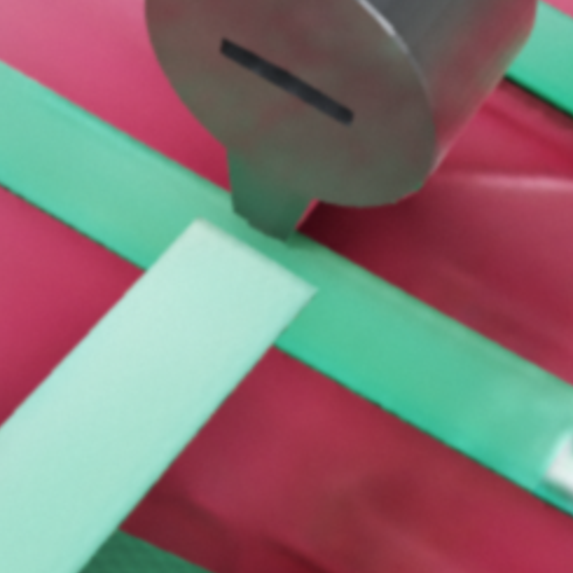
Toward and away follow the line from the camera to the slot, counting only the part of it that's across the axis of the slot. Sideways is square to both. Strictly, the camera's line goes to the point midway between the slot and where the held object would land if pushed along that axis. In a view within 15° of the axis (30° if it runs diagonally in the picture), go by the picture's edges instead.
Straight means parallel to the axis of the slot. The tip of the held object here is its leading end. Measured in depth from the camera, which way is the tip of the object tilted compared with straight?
Away from the camera
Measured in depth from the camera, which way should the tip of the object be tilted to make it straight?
Toward the camera
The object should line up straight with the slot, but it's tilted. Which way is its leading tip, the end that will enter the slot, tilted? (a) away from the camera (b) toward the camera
a
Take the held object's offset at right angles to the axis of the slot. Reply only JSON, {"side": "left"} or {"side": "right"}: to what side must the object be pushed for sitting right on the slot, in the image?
{"side": "left"}
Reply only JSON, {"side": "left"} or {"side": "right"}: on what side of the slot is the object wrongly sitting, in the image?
{"side": "right"}
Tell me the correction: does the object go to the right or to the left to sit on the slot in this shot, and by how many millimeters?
To the left, 10 millimeters
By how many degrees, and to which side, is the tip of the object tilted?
3° to the right
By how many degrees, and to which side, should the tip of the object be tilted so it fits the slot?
3° to the left
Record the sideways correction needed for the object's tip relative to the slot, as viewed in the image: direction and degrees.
Left, 3°
